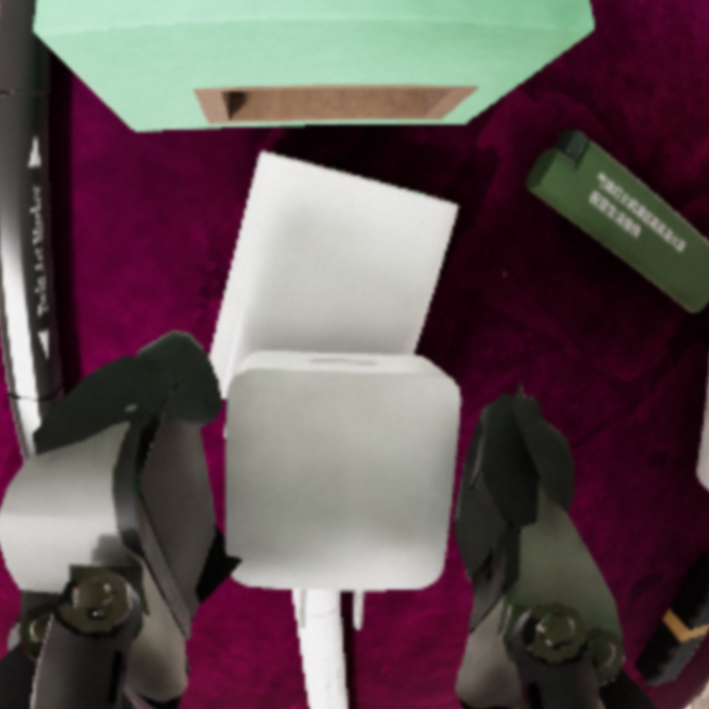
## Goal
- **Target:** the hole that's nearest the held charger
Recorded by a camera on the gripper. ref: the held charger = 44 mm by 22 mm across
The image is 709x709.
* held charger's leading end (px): (343, 361)
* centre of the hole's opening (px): (333, 104)
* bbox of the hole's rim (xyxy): [221, 89, 452, 120]
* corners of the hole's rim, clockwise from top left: (221, 91), (452, 89), (423, 117), (229, 120)
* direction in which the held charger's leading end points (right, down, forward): [0.04, -1.00, 0.07]
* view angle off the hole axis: 75°
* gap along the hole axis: 53.0 mm
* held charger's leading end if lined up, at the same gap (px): (343, 360)
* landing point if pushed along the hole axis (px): (332, 102)
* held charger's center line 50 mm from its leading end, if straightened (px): (350, 576)
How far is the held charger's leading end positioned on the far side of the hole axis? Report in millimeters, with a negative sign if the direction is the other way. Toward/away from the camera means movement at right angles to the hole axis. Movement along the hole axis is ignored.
-1.8
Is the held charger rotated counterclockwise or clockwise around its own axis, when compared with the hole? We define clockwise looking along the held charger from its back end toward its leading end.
counterclockwise
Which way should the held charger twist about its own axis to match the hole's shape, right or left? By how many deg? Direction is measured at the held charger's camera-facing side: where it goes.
right, 4°
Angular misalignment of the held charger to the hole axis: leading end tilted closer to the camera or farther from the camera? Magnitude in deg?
0°
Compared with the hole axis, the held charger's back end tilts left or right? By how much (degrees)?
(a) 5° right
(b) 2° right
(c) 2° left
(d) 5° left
d
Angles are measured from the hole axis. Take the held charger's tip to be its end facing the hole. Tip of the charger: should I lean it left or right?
Left.
